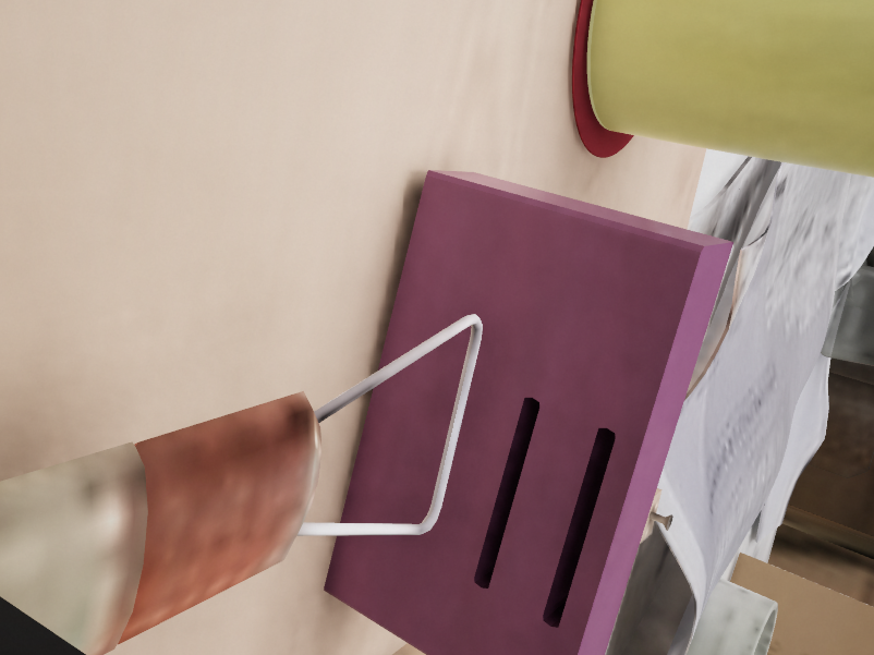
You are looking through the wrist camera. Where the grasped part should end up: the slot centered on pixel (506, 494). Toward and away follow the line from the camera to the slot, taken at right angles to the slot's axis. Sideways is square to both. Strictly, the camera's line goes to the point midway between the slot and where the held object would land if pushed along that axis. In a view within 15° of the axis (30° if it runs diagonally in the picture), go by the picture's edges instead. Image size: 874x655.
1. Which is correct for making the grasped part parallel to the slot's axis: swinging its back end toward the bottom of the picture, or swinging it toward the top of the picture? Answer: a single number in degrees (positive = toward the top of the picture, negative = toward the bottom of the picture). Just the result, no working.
+1
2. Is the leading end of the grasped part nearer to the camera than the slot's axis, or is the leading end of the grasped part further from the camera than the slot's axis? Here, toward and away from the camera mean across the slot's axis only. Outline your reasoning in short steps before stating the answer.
Leading end at (458, 421), slot at (506, 494)
Gap along the axis ≈ 34.5 mm
Pushed straight in, it lands at (531, 393)
Its miss has a component of 71.0 px nearer to the camera
Scale that way ≈ 4.24 px/mm
Offset = 71.0 / 4.24 = 16.7 mm
Answer: nearer
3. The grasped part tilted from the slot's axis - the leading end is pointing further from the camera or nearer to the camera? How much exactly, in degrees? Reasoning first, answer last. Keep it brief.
If it were straight, the grasped part would be seen about 28° from end-on
It's seen about 31° from end-on
Its back end leans 31 - 28 = 3° further from the camera, so its leading end points nearer to the camera
Answer: nearer, 3°
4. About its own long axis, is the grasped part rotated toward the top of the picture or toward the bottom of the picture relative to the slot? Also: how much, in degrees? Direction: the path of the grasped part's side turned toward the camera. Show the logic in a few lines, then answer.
Across its leading end, its midline runs from (435, 519) to (482, 319)
Matched to the slot, that would run from (434, 518) to (483, 319)
So it's rolled about 1° toward the top of the picture
Answer: up, 1°
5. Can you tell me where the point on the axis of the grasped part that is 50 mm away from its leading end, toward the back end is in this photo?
(295, 492)
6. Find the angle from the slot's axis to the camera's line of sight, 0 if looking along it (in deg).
28°
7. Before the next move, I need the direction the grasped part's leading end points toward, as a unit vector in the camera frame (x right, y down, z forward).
[0.67, -0.05, 0.74]
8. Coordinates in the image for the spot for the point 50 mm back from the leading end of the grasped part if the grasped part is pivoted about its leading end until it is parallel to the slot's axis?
(305, 480)
